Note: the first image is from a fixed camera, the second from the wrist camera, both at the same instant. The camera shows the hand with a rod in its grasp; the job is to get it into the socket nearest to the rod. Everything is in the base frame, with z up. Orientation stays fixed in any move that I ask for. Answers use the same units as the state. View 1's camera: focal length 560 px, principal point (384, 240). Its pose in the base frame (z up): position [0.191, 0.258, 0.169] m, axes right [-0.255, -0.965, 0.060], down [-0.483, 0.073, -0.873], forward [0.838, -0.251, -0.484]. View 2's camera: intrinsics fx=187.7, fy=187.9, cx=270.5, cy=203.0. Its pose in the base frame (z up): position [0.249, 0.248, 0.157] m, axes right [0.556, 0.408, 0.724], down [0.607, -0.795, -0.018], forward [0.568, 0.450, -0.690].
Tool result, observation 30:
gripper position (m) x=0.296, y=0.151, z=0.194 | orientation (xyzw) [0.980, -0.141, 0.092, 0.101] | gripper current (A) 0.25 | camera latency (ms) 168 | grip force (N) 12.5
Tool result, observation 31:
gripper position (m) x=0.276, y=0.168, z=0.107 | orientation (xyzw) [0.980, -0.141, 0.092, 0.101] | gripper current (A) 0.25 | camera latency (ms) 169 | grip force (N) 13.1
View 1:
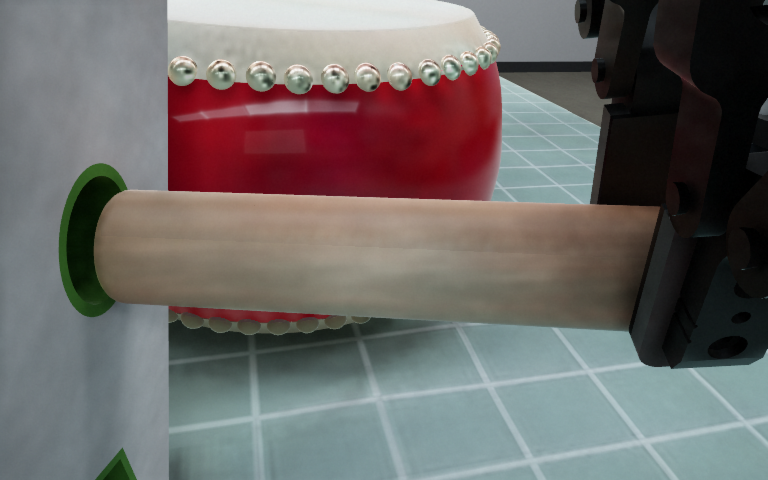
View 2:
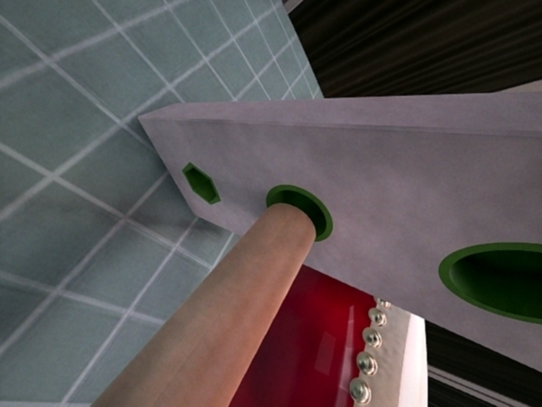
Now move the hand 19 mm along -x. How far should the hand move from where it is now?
x=-0.019, y=0.000, z=0.000
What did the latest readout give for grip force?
13.1 N
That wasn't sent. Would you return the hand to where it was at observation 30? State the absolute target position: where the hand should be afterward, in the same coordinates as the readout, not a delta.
x=0.296, y=0.151, z=0.194
